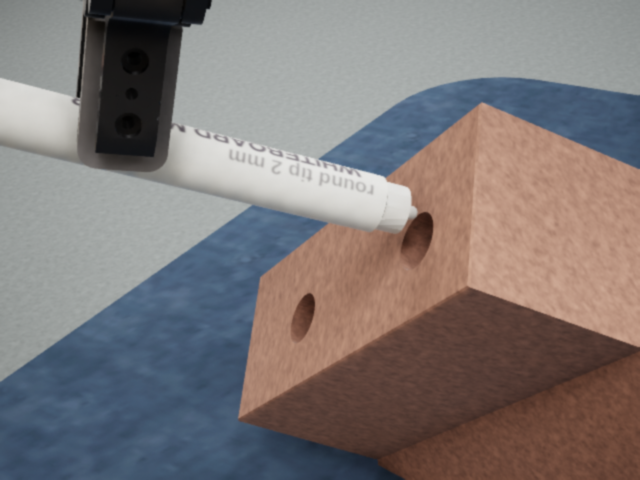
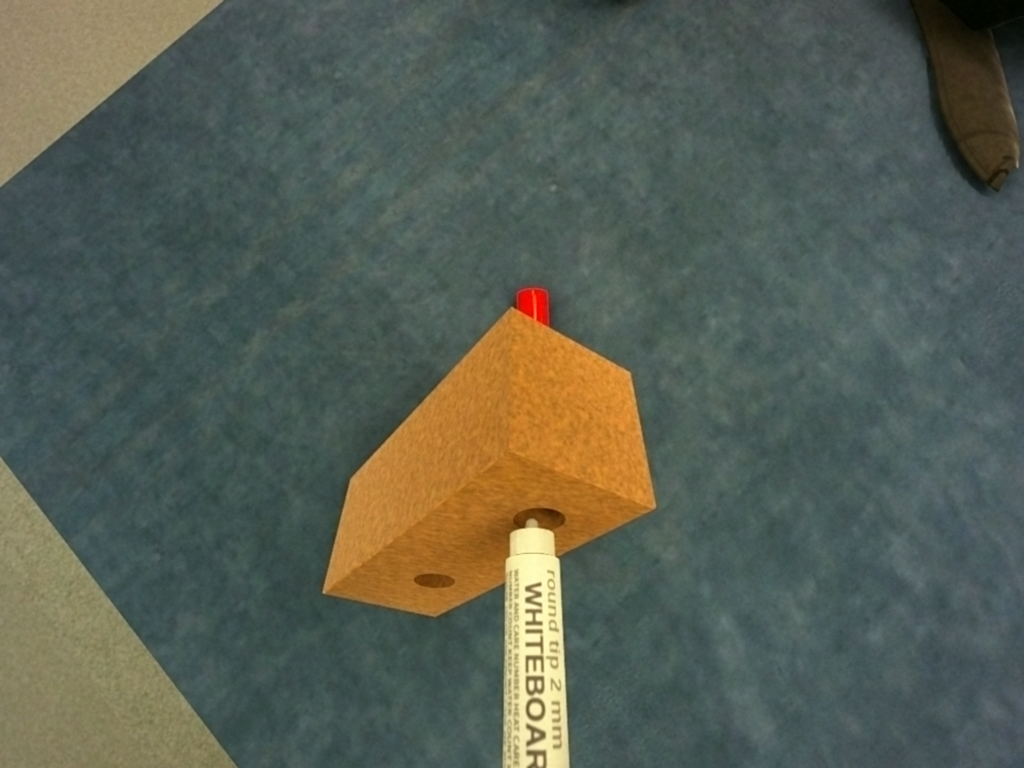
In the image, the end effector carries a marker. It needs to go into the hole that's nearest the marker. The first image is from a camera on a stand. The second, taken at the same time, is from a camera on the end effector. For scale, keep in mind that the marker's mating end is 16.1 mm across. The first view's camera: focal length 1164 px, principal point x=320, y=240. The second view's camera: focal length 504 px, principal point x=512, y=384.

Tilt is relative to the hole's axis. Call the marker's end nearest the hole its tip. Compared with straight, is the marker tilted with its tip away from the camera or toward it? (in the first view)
It's tilted with its tip toward the camera.
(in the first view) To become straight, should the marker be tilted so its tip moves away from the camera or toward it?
It should be tilted so its tip moves away from the camera.
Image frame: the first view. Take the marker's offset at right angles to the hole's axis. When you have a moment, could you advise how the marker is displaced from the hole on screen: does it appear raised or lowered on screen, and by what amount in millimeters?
Raised, 7.0 mm
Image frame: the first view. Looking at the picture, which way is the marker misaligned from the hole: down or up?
Up
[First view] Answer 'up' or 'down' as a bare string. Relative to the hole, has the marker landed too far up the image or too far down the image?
up
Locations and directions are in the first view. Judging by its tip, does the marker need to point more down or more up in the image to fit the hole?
down
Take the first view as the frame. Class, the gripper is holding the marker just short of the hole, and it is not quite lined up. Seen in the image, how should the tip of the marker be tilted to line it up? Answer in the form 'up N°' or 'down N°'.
down 6°
